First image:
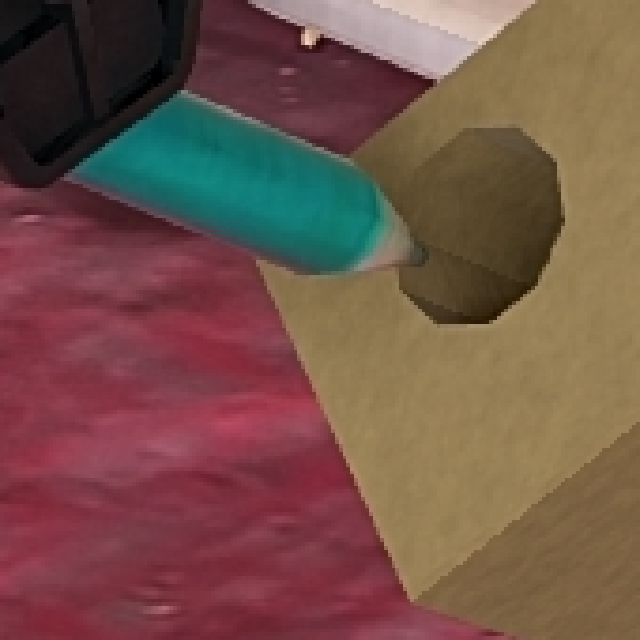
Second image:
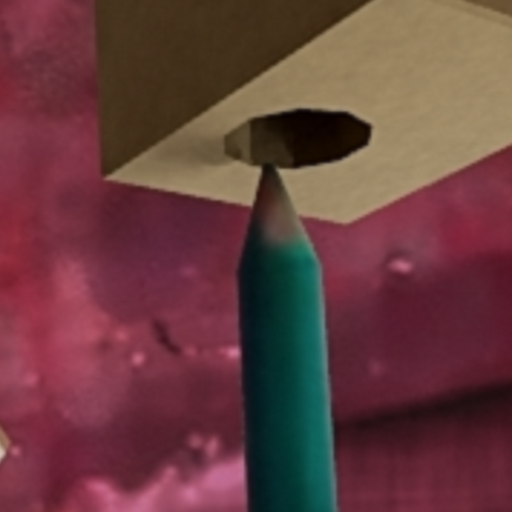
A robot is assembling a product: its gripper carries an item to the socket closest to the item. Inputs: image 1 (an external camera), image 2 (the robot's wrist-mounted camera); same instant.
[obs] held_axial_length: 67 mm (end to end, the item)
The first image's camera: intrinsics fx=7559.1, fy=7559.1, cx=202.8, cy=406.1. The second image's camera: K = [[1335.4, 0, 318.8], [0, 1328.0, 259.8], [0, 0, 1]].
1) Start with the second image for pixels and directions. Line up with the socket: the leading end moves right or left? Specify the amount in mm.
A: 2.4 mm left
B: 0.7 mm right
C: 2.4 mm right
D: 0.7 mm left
C

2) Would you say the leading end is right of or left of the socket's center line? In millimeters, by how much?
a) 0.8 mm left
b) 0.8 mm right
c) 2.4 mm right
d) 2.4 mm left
d

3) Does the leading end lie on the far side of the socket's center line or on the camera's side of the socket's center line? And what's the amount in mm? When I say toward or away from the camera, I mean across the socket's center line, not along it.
far side, 2.9 mm

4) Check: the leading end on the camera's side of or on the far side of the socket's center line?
far side
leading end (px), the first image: (422, 258)
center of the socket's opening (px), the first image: (477, 225)
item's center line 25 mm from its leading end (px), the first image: (151, 146)
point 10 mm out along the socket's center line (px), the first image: (374, 183)
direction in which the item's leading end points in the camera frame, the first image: [0.63, 0.24, 0.74]
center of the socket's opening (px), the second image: (297, 140)
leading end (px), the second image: (269, 164)
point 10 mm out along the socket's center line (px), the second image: (307, 257)
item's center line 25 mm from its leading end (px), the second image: (285, 466)
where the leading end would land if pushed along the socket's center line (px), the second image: (268, 156)
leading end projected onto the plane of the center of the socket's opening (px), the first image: (430, 261)

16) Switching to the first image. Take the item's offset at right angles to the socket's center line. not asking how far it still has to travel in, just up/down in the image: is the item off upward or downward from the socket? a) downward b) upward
a

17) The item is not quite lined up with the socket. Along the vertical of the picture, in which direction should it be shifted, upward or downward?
Upward
